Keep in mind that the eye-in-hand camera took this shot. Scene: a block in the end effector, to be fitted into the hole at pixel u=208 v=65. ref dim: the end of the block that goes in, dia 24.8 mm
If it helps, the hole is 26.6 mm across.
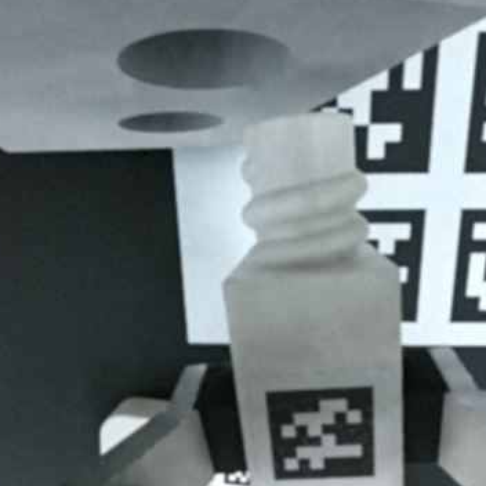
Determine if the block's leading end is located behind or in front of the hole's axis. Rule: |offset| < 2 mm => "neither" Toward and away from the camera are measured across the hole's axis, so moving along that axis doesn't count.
behind

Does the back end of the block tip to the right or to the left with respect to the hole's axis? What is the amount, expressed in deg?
1° right

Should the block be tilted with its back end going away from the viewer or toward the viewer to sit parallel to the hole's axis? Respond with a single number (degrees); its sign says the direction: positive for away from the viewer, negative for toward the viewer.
-1
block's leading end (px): (297, 122)
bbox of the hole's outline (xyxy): [116, 28, 293, 89]
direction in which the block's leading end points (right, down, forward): [-0.09, -0.96, -0.27]
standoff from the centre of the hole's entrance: 7.7 mm
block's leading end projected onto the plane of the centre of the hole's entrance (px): (294, 76)
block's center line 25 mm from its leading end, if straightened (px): (306, 257)
